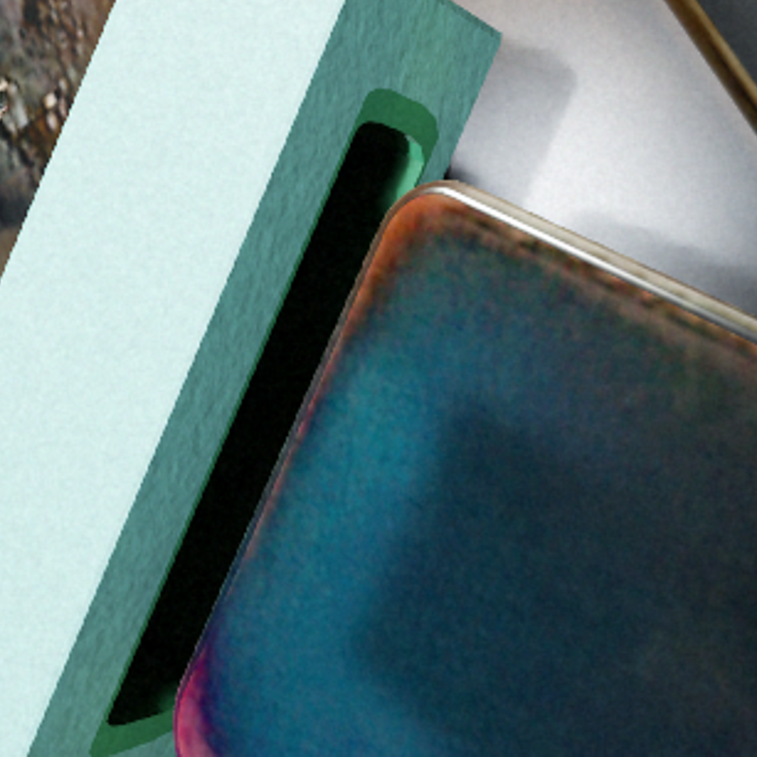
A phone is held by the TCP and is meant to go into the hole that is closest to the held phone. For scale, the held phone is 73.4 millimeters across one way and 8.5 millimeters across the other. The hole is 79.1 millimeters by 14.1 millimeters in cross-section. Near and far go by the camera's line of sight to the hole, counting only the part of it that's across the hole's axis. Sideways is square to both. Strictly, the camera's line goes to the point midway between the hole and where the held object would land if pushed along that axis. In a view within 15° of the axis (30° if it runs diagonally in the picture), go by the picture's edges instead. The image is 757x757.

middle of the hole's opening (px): (273, 427)
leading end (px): (297, 452)
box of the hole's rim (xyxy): [101, 115, 432, 731]
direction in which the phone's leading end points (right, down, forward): [-0.72, -0.33, 0.61]
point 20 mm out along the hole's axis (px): (386, 518)
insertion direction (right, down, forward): [-0.72, -0.33, 0.61]
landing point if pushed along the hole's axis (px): (261, 422)
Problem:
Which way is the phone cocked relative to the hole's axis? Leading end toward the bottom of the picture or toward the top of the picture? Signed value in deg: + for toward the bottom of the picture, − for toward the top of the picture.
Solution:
0
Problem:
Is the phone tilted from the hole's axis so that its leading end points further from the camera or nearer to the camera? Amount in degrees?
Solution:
0°
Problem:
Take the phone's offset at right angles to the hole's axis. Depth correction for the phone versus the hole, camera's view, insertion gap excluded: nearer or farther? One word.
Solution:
farther
